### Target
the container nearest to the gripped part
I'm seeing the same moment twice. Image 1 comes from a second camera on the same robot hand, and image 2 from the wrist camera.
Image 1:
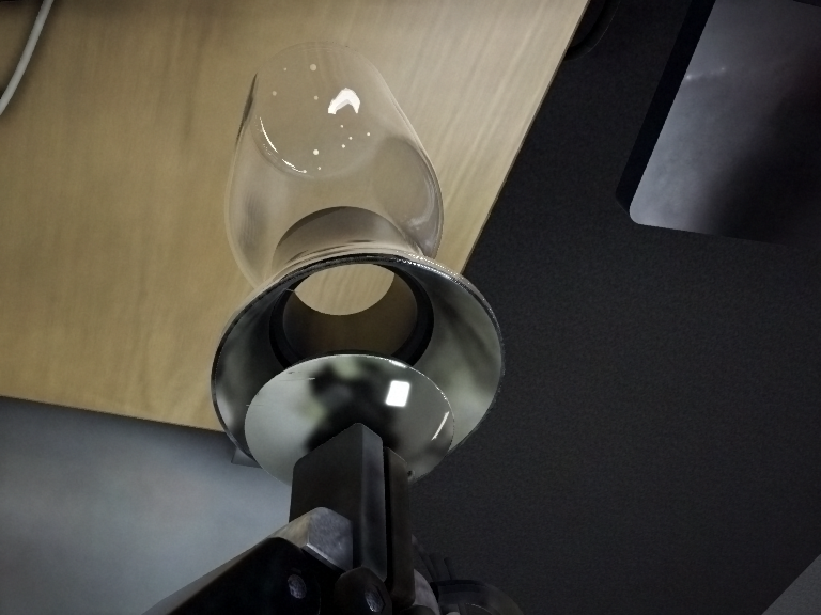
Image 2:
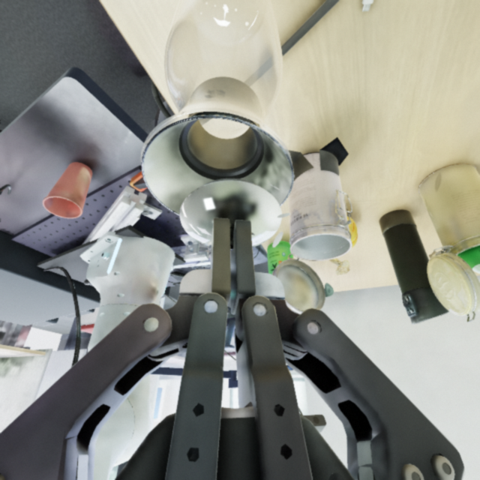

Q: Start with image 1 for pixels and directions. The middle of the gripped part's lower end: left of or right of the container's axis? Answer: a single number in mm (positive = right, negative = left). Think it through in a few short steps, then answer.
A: Leading end at x=351, y=411, container at x=363, y=384
Gap along the axis ≈ 17.7 mm
Pushed straight in, it lands at x=345, y=368
Its miss has a component of 16.0 px left
Scale that way ≈ 3.64 px/mm
Offset = 16.0 / 3.64 = 4.4 mm
Answer: -4.4
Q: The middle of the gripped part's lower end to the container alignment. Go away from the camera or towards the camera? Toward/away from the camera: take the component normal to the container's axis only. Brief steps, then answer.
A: Image 1: leading end at x=351, y=411, container at x=363, y=384
Image 2: leading end at x=231, y=210, container at x=217, y=183
Let g be the gap along the axis, d the offset away from image 1's camera, and s the offset to the right in image 1
s ≈ -4.4 mm
In image 1 it looks 6.1 mm out along the axis: 0.64 g + 0.77 d + 0.01 s = 6.1
In image 2 it looks 13.2 mm out along the axis: 0.73 g - 0.39 d + 0.56 s = 13.2
Solving: g = 17.8 mm, d = -6.8 mm
Answer: Away
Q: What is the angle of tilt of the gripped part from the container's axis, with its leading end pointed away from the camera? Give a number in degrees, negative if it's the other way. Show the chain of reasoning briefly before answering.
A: If it were straight, the gripped part would be seen about 42° from end-on
It's seen about 46° from end-on
Its back end leans 46 - 42 = 4° away from the camera, so its leading end points towards the camera
Answer: -4
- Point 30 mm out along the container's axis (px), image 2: x=214, y=228
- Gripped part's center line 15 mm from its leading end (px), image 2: x=230, y=232
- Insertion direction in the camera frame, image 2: [0.01, -0.85, 0.52]
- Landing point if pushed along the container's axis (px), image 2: x=232, y=184
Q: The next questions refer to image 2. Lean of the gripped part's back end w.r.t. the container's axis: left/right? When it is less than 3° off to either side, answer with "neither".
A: neither
